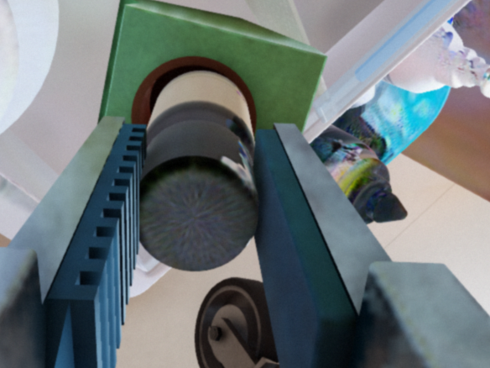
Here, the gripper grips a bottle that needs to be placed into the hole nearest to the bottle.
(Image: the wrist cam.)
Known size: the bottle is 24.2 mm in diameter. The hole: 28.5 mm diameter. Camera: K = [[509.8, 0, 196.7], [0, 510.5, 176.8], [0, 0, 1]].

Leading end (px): x=201, y=117
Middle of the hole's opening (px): x=193, y=120
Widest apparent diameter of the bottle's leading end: 94 px
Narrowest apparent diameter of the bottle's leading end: 91 px
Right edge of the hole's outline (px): x=247, y=121
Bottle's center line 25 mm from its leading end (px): x=198, y=148
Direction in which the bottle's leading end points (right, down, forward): [0.03, -0.38, 0.93]
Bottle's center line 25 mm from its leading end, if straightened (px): x=195, y=144
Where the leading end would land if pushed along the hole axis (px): x=201, y=114
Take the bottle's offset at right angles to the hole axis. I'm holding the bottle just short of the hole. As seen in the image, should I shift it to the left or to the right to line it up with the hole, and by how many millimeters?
To the left, 2 mm
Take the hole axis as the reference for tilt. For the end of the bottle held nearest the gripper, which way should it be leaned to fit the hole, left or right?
left
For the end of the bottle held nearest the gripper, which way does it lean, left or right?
right
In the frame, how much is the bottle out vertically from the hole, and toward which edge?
2 mm, toward the top edge
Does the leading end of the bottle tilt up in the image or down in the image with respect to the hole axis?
Up
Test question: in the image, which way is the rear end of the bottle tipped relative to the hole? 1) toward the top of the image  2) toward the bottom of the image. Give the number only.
2
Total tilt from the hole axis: 2.9°
